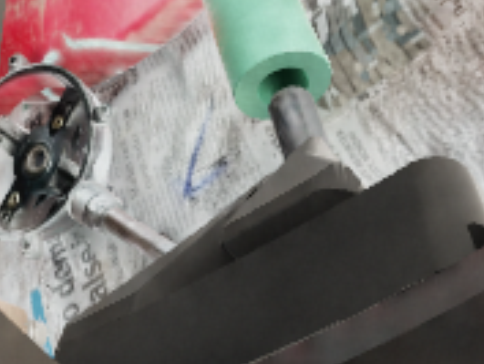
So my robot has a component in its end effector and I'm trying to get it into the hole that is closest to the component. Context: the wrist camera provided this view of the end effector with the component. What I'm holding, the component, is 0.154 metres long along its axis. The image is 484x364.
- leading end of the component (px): (288, 97)
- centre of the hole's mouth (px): (283, 86)
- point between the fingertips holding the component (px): (305, 175)
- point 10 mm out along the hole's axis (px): (294, 113)
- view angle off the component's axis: 55.6°
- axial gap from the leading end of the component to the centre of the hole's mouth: 6.0 mm
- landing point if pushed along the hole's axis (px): (282, 82)
